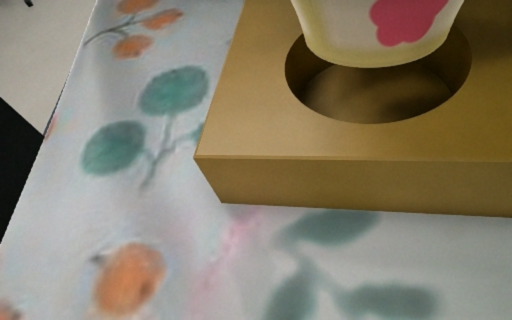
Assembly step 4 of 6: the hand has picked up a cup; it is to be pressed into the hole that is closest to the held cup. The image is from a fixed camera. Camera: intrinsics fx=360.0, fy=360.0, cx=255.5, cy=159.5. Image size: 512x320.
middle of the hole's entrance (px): (371, 56)
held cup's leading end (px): (372, 34)
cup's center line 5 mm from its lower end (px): (373, 18)
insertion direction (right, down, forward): [0.23, 0.57, 0.79]
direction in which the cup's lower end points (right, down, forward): [0.16, 0.73, 0.67]
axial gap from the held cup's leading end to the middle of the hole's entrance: 7.0 mm
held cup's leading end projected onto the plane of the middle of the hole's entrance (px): (372, 53)
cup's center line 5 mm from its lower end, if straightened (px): (373, 20)

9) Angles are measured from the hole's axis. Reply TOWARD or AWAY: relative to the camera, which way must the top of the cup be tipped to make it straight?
TOWARD

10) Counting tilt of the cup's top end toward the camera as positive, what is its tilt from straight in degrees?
-11.9°

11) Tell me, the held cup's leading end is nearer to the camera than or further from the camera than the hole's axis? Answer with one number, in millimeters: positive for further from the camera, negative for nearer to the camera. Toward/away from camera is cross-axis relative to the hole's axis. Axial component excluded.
+1.4

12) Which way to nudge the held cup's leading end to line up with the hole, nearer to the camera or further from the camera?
nearer

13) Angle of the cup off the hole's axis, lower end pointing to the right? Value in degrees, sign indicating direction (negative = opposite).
-1.2
